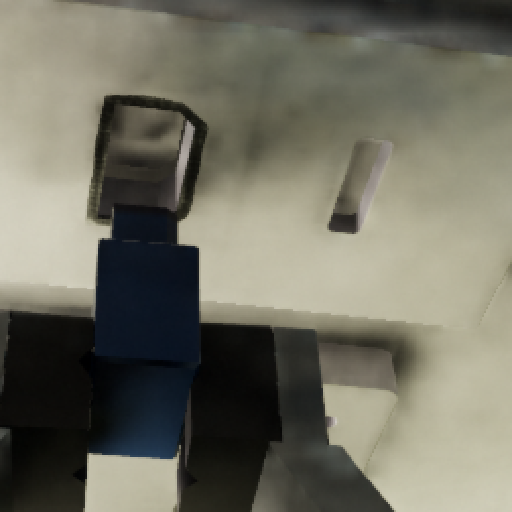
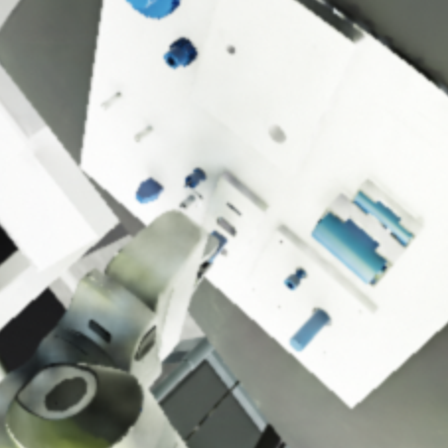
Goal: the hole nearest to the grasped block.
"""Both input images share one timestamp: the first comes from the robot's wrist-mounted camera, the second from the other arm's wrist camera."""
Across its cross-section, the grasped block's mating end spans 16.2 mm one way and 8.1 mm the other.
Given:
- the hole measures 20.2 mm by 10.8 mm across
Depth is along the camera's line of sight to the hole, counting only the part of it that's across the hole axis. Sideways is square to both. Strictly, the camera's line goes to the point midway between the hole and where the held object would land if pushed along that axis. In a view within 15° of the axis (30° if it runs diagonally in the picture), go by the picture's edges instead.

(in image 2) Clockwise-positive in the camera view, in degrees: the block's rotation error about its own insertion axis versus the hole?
-2°
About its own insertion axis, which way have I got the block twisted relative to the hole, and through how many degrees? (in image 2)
Counterclockwise, through 2 degrees.
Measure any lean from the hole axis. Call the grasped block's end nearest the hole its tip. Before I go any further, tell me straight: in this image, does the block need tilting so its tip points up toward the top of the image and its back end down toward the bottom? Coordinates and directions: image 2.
No
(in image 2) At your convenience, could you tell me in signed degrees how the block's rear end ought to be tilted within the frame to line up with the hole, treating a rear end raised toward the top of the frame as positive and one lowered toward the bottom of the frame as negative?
+6°
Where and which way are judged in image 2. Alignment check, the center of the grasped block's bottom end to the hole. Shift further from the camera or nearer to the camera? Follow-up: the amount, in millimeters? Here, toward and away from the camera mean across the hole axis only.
0 mm
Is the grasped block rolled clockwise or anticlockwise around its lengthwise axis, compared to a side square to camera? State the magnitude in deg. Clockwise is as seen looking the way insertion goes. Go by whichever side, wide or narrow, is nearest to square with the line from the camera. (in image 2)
Hard to tell from this view: somewhere between 28° clockwise and 20° anticlockwise. A closer look or another angle would help.
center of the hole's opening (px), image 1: (145, 168)
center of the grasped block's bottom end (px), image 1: (140, 247)
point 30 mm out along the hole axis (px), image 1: (143, 338)
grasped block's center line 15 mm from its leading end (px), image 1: (137, 344)
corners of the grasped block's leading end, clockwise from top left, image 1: (113, 203), (179, 208), (164, 287), (103, 283)
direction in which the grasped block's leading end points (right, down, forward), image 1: [0.02, -0.78, 0.62]
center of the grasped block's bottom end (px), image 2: (220, 236)
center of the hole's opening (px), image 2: (227, 226)
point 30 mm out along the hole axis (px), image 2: (206, 246)
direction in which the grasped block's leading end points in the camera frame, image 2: [0.61, -0.67, 0.42]
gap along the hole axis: 12 mm
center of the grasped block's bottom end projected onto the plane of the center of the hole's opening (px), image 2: (229, 228)
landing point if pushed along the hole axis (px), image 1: (141, 182)
